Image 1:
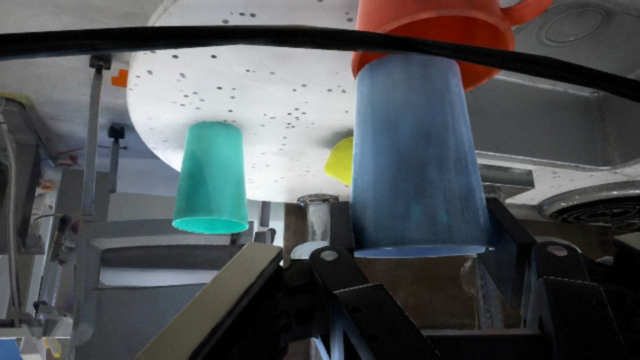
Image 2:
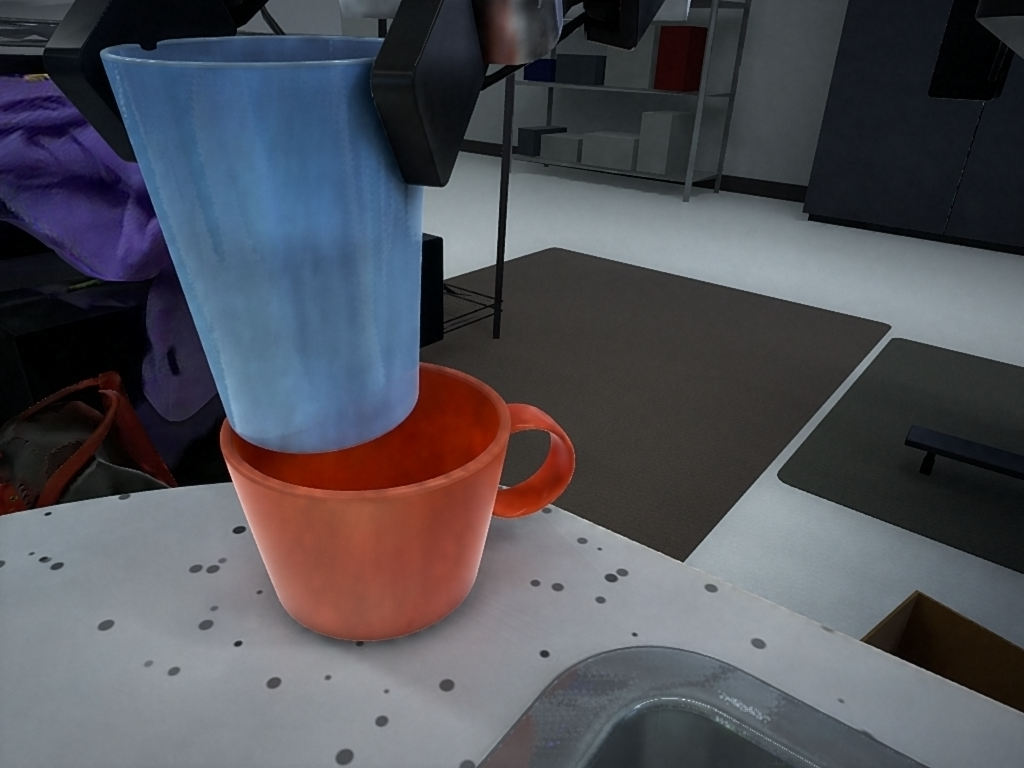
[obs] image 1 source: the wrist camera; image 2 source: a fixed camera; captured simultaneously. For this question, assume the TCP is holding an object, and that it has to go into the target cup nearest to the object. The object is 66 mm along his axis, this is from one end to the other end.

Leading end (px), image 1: (406, 75)
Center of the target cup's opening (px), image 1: (430, 64)
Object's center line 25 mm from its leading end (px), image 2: (309, 288)
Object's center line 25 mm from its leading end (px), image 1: (411, 138)
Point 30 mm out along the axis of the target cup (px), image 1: (439, 138)
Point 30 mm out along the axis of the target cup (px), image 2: (362, 275)

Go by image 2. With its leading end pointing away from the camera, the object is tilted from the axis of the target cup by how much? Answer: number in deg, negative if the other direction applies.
4.5

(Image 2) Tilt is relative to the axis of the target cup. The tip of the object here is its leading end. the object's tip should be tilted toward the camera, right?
yes

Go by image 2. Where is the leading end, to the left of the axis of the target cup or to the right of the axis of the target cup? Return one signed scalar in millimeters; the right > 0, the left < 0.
-8.7

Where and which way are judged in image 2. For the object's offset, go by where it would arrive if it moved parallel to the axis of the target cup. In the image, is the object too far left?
Yes
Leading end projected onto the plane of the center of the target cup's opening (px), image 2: (327, 413)
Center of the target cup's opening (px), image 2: (370, 415)
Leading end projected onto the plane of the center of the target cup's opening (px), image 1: (406, 68)

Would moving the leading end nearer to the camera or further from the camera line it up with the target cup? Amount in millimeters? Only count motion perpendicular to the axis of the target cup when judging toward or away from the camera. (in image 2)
2.2 mm nearer
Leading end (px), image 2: (326, 401)

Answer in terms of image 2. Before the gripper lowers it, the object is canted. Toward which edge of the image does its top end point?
Left

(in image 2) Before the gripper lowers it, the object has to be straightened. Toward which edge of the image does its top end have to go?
Right
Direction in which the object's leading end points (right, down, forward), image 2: [-0.01, 0.86, 0.51]

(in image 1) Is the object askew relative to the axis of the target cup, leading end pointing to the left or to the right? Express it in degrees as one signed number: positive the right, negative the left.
1.4

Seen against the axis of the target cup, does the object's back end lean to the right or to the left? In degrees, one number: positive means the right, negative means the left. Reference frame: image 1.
-1.4

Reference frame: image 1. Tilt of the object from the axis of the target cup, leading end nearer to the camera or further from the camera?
Nearer
